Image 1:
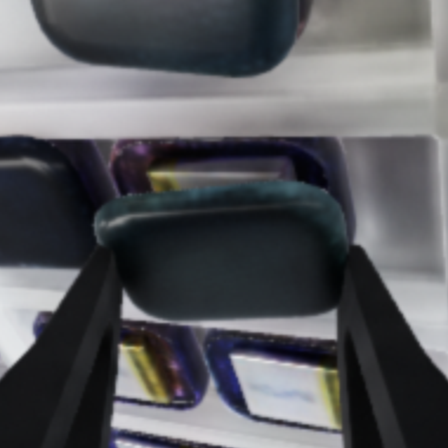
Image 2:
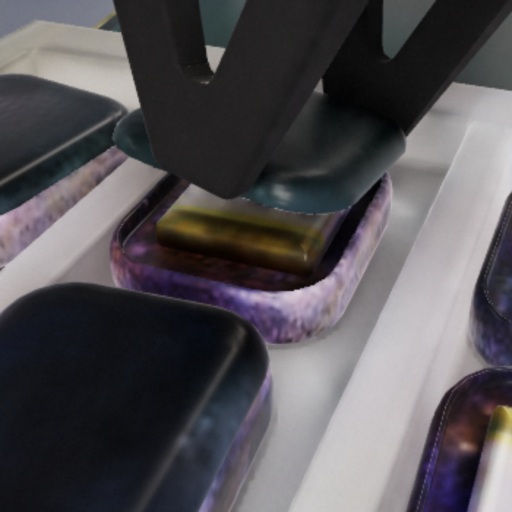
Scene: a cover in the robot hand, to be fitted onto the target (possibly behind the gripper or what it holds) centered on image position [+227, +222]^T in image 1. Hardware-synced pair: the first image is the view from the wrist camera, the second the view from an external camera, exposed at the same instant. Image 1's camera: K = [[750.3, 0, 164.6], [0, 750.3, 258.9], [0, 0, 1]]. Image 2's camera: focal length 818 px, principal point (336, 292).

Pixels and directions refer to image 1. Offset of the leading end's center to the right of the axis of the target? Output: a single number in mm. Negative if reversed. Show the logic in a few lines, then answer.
Leading end at (225, 256), target at (227, 222)
Gap along the axis ≈ 8.6 mm
Pushed straight on, it lands at (237, 225)
Its miss has a component of 10.3 px to the right
Scale that way ≈ 5.03 px/mm
Offset = 10.3 / 5.03 = 2.0 mm
=> 2.0
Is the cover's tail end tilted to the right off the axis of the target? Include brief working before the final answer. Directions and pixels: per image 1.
Leading end at (225, 256)
10 mm back along its center line: (220, 298)
If it were straight, that would be at (209, 294)
The difference has a component of 12.1 px to the right
At about 5.46 px/mm, that's 12.1 / 5.46 = 2.2 mm
Its tail end leans asin(2.2 / 10) = 13° that way, so its leading end points to the left
=> Yes
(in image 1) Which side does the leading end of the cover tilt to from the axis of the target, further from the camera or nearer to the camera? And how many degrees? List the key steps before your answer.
If it were straight, the cover would be seen about 50° from end-on
It's seen about 52° from end-on
Its tail end leans 52 - 50 = 2° further from the camera, so its leading end points nearer to the camera
=> 2° nearer
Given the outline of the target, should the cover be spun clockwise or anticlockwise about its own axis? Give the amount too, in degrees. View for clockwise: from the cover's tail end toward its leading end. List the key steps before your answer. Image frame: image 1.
Across its leading end, its midline runs from (112, 263) to (348, 247)
Matched to the target, that would run from (114, 267) to (348, 243)
So it's rolled about 3° clockwise
=> 3° anticlockwise
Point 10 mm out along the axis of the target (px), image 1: (212, 258)
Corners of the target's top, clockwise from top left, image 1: (142, 171), (285, 169), (310, 273), (180, 266)
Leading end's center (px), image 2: (271, 140)
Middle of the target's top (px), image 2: (264, 191)
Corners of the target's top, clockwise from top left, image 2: (226, 138), (366, 164), (310, 255), (150, 222)
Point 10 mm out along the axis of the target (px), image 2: (262, 137)
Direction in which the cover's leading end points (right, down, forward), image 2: [-0.20, 0.84, 0.50]
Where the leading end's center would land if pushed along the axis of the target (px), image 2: (272, 186)
